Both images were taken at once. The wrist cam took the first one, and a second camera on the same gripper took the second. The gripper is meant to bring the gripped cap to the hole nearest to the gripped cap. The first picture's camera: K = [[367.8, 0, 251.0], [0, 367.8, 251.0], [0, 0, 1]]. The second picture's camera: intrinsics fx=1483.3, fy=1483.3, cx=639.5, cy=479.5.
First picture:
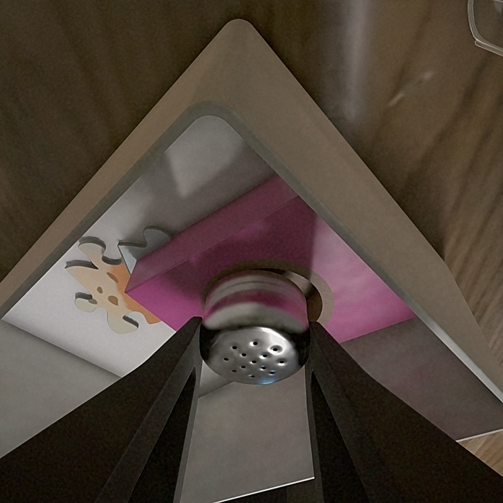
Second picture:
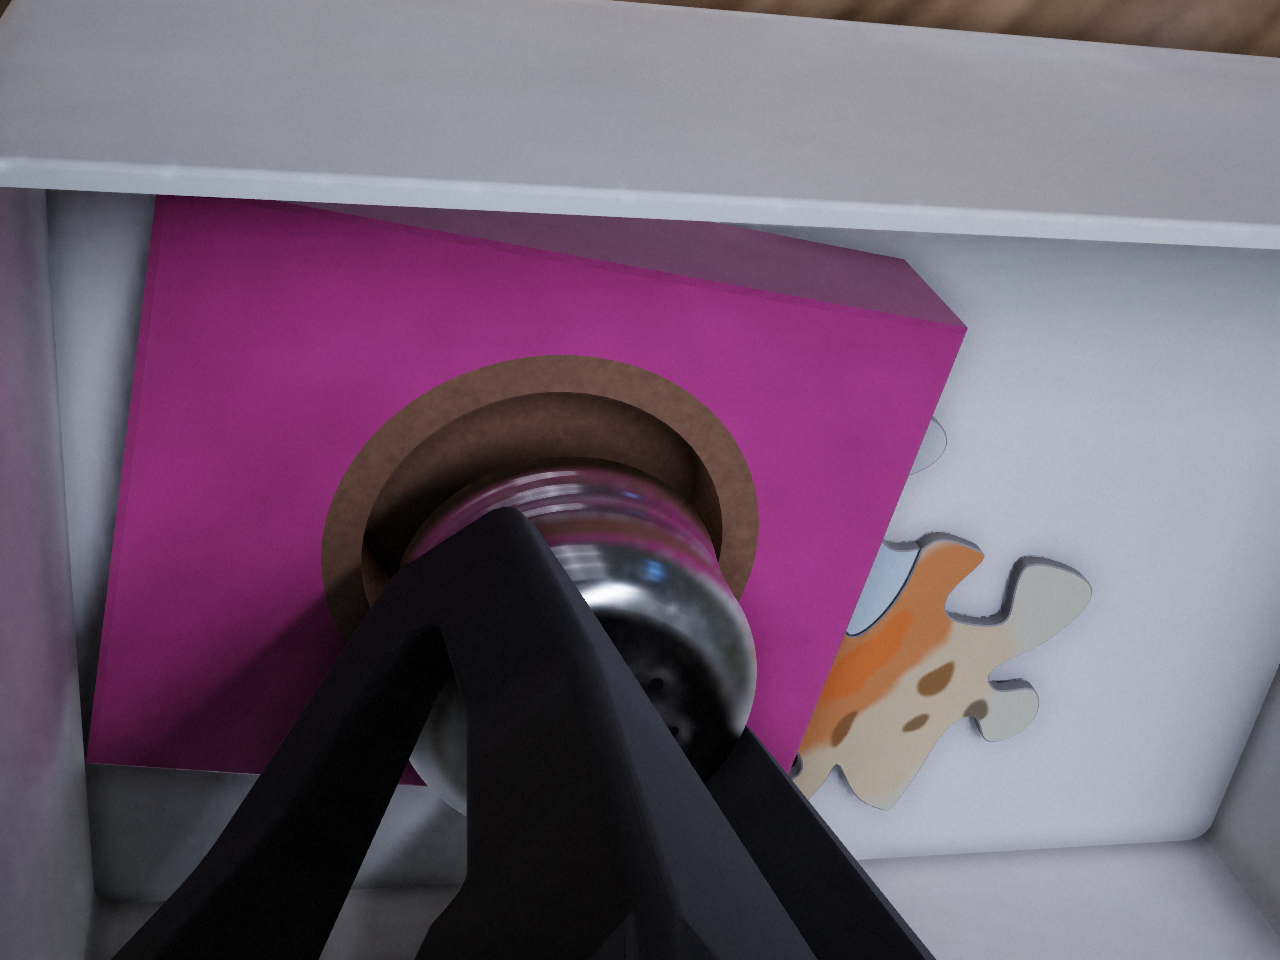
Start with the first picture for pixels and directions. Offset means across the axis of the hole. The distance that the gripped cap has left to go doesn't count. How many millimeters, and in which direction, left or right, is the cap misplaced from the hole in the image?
3.8 mm, left
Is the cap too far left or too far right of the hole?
left
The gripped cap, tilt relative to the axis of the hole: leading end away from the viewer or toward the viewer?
away
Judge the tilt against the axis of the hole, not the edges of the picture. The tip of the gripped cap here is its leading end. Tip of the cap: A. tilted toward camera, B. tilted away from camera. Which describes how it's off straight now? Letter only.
B
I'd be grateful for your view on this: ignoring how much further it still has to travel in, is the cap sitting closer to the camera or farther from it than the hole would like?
closer
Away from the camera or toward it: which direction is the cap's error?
Toward the camera.
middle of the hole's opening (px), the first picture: (267, 307)
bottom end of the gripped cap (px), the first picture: (255, 307)
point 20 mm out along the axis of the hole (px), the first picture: (266, 359)
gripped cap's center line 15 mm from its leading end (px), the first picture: (254, 344)
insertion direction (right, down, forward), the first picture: [0.04, -0.65, 0.76]
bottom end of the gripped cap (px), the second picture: (558, 595)
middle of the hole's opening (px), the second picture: (546, 554)
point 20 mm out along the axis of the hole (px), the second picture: (579, 674)
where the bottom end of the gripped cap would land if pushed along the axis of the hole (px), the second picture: (556, 586)
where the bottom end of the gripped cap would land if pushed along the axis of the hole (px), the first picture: (256, 303)
